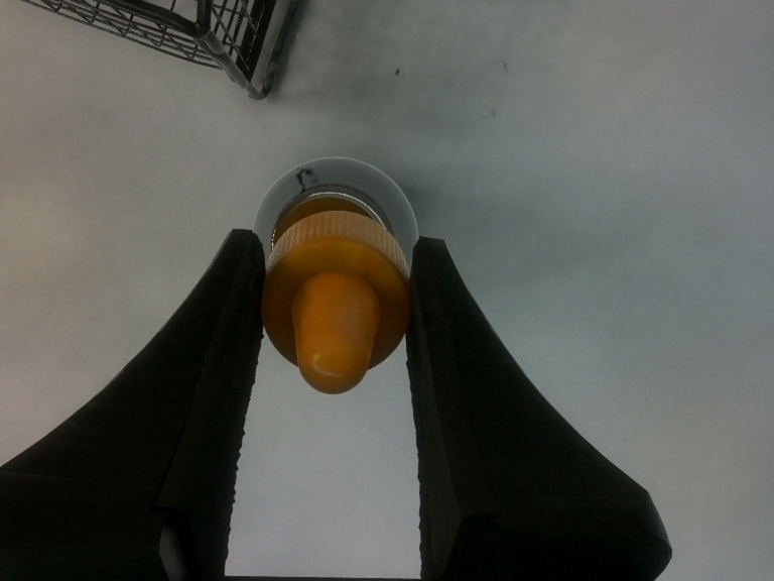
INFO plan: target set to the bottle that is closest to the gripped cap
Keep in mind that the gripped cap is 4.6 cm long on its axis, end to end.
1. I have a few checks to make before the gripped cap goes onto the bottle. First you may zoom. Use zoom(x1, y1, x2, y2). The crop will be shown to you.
zoom(160, 110, 460, 410)
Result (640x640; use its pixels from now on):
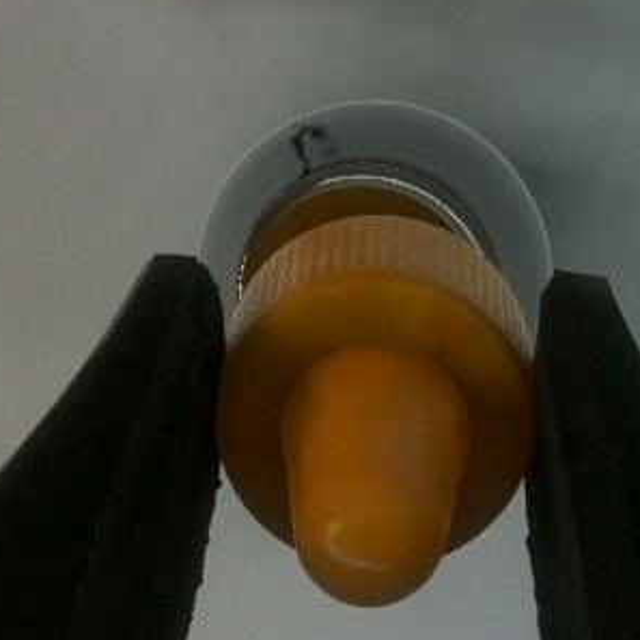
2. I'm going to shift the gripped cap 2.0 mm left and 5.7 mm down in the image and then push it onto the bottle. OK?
Not yet. That move goes the wrong way. Swing the gripped cap's back end 14 deg up in the image, pivoting on its leading end. Shift the gripped cap 2.0 mm left and 5.7 mm up in the image. Then push it straight on.
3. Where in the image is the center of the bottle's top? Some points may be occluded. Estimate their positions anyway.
(362, 302)
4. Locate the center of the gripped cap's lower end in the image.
(379, 360)
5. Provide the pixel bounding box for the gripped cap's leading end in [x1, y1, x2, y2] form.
[229, 213, 529, 496]
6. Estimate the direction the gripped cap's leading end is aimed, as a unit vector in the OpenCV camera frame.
[-0.05, -0.34, 0.94]
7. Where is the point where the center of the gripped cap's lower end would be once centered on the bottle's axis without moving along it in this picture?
(360, 305)
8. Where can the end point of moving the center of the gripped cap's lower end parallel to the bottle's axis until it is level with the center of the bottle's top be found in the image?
(380, 355)
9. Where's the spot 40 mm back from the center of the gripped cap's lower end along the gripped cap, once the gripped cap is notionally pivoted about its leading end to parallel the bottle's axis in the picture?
(370, 408)
